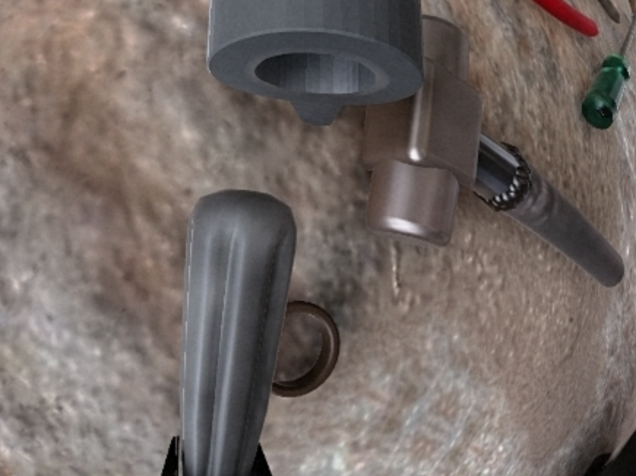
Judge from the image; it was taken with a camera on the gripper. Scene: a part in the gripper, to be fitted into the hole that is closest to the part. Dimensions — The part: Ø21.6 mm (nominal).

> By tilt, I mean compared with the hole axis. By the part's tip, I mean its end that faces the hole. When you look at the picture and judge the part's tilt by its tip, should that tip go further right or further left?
The tip should go further left.

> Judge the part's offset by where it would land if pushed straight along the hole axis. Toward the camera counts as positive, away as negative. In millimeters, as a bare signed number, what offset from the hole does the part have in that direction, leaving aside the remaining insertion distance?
6

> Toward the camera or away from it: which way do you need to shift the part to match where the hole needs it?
Away

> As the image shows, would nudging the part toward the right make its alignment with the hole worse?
No

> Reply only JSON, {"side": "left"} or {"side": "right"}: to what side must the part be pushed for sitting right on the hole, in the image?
{"side": "right"}

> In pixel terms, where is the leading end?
[246, 192]

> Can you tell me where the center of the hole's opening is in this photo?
[315, 75]

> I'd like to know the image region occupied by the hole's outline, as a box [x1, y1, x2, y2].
[254, 52, 377, 93]

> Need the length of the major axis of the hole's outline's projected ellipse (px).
124 px

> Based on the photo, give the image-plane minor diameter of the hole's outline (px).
40 px

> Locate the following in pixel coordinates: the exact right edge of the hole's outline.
[375, 83]

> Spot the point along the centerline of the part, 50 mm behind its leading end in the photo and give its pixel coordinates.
[221, 423]

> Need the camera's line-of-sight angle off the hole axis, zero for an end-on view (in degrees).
69.2°

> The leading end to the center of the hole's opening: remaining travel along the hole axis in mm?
28 mm

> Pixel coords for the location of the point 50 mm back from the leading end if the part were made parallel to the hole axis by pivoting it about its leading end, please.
[234, 420]

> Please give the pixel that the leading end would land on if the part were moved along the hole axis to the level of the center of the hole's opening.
[251, 62]

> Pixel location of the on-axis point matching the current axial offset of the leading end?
[310, 198]
